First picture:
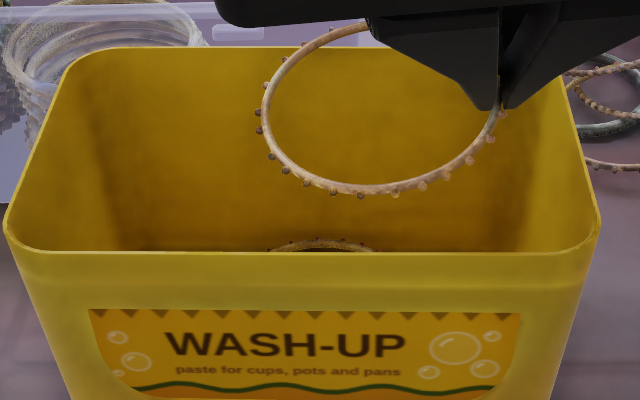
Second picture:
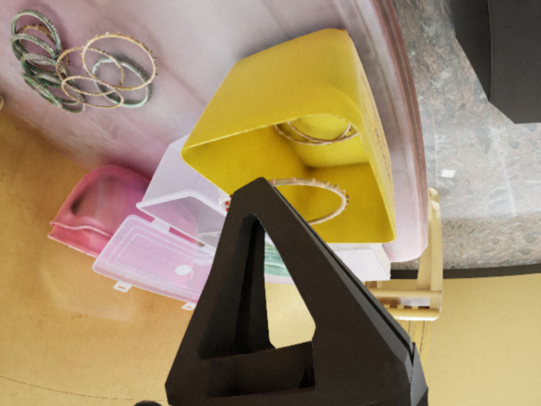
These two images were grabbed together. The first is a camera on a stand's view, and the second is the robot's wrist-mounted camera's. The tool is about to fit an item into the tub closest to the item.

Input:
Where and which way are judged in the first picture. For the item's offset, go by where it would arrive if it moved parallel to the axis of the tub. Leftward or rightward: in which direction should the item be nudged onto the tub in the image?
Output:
Leftward

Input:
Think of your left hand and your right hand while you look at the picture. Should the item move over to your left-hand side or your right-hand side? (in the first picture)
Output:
It should move over to the left-hand side.

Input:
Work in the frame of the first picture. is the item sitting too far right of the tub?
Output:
yes

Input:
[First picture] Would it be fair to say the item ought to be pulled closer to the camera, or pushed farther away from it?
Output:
pulled

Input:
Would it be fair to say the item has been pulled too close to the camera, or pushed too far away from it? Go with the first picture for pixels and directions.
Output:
pushed

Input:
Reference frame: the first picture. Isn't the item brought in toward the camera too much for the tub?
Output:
No

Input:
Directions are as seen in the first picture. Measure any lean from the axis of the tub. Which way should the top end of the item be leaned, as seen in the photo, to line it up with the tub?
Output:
Right

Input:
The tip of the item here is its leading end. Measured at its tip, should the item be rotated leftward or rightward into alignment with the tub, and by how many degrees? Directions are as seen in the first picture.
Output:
Leftward, 7°

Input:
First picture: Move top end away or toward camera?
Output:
away
